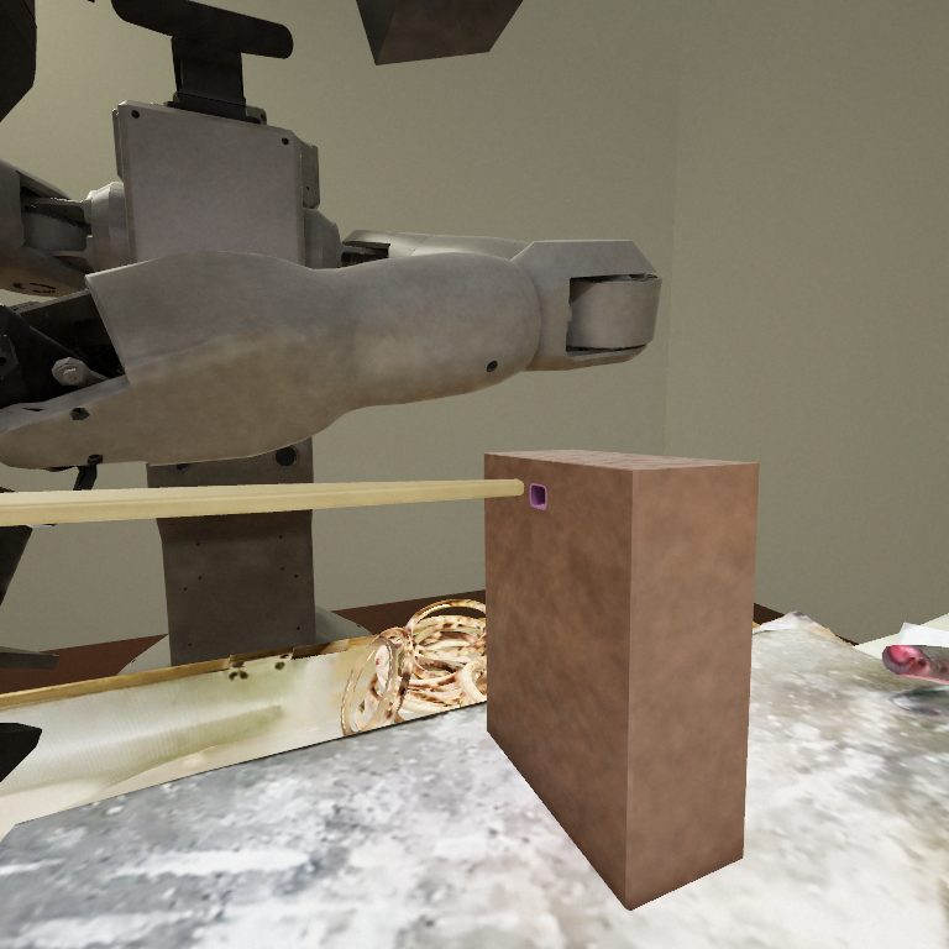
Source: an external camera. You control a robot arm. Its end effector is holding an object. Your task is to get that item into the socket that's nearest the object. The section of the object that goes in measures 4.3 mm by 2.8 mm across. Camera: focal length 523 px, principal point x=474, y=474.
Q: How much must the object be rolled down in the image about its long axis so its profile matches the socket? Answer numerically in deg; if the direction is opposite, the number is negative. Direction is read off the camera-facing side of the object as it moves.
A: -7

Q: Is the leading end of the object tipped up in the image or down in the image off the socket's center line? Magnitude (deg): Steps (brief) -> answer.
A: Leading end at x=520, y=487
50 mm back along its center line: x=212, y=500
If it were straight, that would be at x=213, y=507
The difference has a component of 7.6 px up in the image
At about 6.95 px/mm, that's 7.6 / 6.95 = 1.1 mm
Its back end leans asin(1.1 / 50) = 1° that way, so its leading end points down in the image
Final answer: down, 1 degree

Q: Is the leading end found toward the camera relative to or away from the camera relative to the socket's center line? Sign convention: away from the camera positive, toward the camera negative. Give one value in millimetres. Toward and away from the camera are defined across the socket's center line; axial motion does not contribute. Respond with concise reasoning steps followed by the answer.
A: Leading end at x=520, y=487, socket at x=538, y=496
Gap along the axis ≈ 5.8 mm
Pushed straight in, it lands at x=548, y=485
Its miss has a component of 11.2 px toward the camera
Scale that way ≈ 2.7 px/mm
Offset = 11.2 / 2.7 = 4.1 mm
Final answer: -4.1
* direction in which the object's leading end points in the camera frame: [0.92, -0.03, 0.39]
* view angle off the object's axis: 62 degrees
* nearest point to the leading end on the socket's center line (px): x=511, y=498
